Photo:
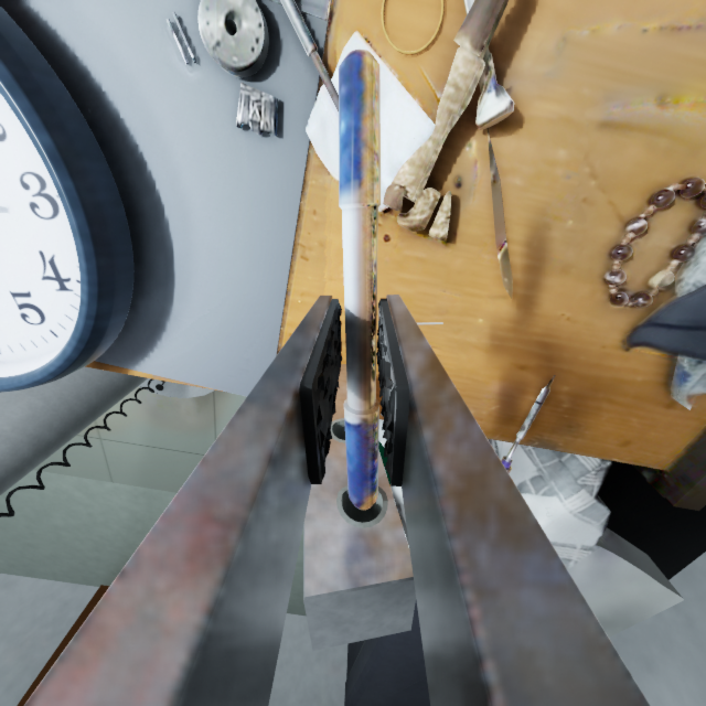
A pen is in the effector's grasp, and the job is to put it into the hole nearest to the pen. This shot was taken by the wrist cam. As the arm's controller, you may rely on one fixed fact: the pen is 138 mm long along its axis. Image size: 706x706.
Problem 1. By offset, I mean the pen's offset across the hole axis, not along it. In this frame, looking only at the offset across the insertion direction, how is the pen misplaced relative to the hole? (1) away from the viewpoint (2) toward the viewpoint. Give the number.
2

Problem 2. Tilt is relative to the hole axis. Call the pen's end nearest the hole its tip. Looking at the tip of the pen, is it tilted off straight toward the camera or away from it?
Toward

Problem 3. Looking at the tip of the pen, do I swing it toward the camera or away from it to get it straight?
Away
